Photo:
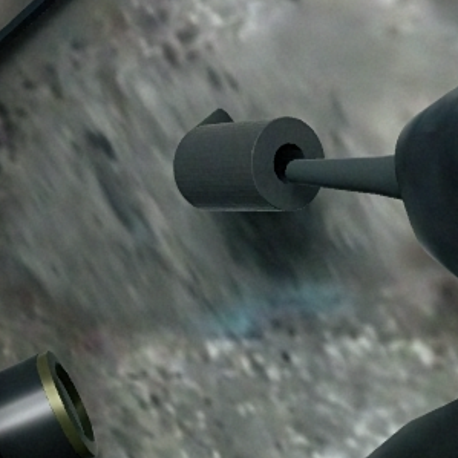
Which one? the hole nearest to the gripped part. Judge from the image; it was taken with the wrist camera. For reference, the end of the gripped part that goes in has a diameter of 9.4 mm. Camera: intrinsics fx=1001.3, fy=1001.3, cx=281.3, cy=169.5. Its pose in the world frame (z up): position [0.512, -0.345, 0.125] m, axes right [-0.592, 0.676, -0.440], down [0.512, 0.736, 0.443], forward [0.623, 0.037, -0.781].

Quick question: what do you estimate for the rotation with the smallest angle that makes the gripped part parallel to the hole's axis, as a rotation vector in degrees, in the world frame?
[-2, -5, 0]

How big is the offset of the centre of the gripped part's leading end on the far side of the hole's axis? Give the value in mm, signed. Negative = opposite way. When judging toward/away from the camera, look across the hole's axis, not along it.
-3

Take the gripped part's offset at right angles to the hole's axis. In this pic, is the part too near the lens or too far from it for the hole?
Too near

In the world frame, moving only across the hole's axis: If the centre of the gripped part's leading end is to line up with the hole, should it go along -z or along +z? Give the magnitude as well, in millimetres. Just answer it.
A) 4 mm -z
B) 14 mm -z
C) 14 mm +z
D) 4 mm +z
A

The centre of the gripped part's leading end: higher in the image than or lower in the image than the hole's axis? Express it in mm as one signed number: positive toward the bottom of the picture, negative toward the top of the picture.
3

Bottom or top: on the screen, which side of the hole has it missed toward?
bottom

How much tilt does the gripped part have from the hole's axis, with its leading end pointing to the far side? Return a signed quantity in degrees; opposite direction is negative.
4

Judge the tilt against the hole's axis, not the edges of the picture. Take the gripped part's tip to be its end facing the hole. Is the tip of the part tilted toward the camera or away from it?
away

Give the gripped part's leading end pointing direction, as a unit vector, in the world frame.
[0.84, -0.37, -0.41]

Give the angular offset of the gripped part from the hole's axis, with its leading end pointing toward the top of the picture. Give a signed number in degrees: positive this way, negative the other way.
3

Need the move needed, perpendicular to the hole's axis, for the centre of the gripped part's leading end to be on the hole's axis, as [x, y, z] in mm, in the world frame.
[-1.6, -0.3, -3.9]
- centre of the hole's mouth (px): (289, 163)
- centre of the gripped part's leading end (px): (295, 172)
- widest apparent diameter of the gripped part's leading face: 24 px
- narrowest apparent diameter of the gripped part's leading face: 20 px
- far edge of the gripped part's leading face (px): (305, 171)
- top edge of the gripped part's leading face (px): (295, 159)
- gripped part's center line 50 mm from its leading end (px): (401, 176)
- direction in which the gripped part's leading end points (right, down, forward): [-0.56, -0.02, 0.83]
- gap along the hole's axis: 7 mm
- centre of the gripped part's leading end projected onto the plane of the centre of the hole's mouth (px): (282, 172)
